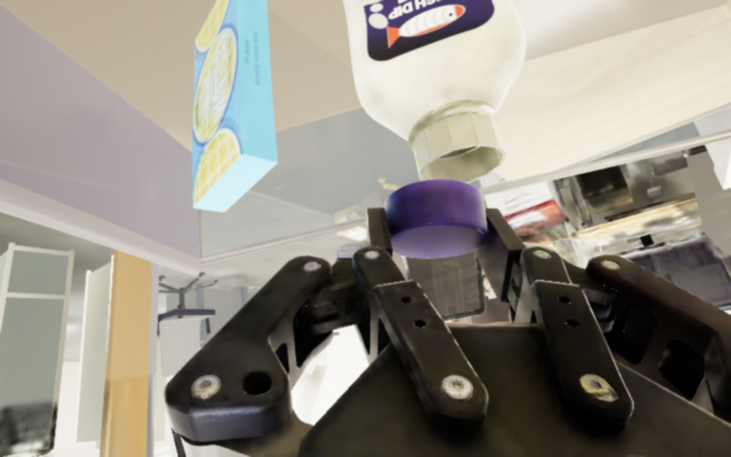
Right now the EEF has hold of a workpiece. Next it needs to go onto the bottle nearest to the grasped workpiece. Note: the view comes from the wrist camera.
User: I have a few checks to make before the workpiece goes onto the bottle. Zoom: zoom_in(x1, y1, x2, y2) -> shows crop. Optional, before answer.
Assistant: zoom_in(300, 30, 560, 290)
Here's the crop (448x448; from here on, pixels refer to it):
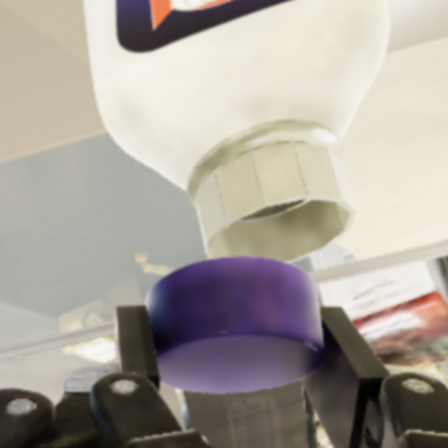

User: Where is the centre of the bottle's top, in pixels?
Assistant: (279, 236)

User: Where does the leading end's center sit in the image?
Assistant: (228, 297)

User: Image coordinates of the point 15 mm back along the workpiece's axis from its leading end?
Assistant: (232, 356)

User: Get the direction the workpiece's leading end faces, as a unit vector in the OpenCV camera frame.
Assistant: [-0.01, -0.93, 0.37]

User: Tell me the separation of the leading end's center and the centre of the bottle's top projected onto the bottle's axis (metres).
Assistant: 0.0129 m

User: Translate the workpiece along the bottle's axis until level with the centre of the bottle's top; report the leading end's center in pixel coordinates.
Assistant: (217, 249)

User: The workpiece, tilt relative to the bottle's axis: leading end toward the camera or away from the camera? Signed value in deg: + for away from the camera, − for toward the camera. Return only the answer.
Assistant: 4

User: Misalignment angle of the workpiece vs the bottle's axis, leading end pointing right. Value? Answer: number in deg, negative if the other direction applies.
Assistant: 7
